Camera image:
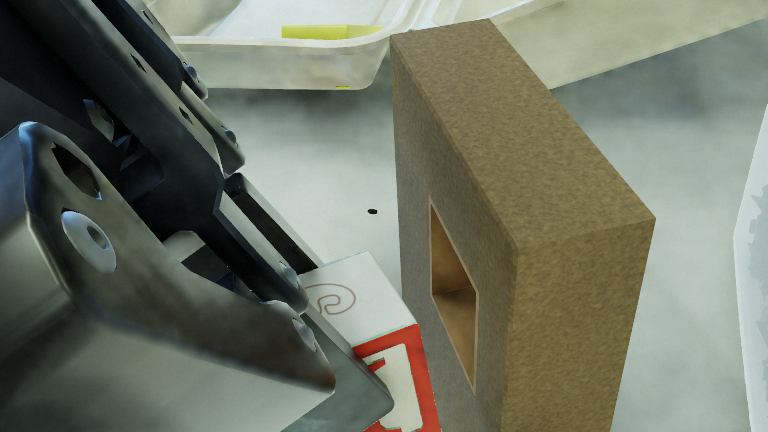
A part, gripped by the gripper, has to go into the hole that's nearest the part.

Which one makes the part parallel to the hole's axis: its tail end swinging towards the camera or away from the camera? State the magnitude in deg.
away, 1°
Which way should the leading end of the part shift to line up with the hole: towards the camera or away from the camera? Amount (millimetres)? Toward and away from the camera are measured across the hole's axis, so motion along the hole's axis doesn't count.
away, 15.2 mm
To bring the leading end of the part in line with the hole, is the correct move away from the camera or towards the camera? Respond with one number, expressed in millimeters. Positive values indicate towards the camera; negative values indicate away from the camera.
-15.2
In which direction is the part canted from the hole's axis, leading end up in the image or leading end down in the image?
up
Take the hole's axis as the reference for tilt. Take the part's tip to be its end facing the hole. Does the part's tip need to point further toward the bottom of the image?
Yes
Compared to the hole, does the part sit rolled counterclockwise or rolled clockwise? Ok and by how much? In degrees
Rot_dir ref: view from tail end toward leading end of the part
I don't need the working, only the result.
counterclockwise, 10°
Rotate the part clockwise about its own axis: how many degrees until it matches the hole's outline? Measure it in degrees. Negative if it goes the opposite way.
10
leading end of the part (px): (404, 337)
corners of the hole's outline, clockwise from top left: (430, 202), (476, 293), (473, 388), (432, 295)
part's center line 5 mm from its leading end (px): (382, 346)
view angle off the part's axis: 80°
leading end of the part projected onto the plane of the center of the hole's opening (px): (474, 321)
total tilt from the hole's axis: 8°
